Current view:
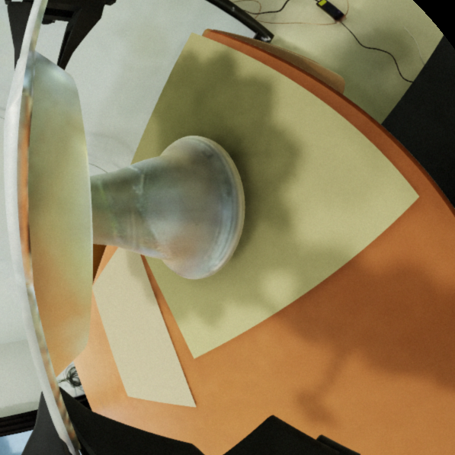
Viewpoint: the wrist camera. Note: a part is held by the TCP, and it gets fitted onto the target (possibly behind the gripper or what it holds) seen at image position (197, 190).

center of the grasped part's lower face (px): (188, 207)
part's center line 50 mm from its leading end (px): (144, 207)
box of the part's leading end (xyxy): [152, 136, 245, 277]
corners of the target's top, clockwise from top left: (191, 31), (420, 196), (193, 359), (117, 197)
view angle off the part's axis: 50°
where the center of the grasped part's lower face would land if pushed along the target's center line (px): (197, 207)
